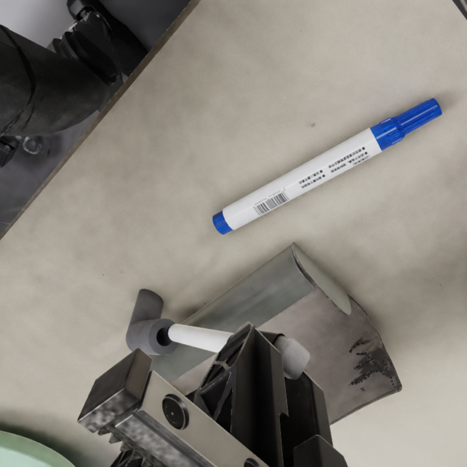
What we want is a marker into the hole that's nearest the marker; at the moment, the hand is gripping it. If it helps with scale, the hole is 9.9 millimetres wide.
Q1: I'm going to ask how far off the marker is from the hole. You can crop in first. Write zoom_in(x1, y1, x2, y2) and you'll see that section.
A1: zoom_in(120, 280, 220, 380)
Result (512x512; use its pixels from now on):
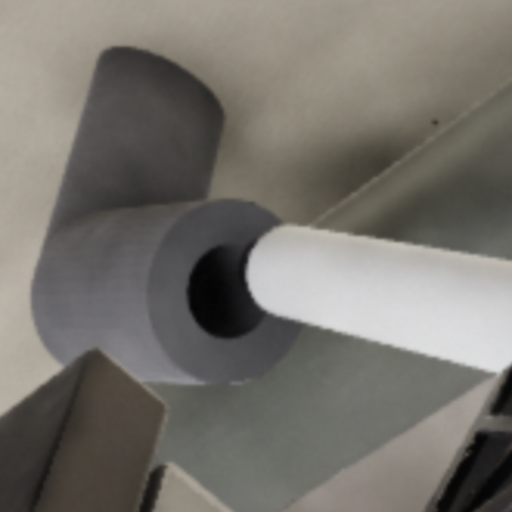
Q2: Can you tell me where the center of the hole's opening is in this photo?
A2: x=229, y=291
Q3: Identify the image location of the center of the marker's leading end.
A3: x=269, y=266
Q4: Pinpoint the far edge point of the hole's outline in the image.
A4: x=271, y=289
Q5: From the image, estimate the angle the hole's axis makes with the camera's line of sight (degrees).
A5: 26 deg
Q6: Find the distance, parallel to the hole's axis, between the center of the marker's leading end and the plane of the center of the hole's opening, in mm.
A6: 2.7 mm
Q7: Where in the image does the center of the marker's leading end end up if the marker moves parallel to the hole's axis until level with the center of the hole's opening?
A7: x=257, y=266
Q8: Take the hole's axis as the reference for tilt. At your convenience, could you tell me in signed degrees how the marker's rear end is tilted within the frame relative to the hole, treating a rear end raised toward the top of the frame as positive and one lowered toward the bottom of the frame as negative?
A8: -5°
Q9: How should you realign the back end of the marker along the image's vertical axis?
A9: Tilt it up
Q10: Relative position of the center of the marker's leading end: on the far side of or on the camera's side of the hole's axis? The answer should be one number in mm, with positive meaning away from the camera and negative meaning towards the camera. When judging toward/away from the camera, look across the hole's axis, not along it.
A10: 3.3
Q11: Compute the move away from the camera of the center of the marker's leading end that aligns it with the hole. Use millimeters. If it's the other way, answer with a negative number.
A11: -3.3
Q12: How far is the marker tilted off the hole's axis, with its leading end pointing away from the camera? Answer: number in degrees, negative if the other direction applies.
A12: 6
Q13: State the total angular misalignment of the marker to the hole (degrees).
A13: 8 deg
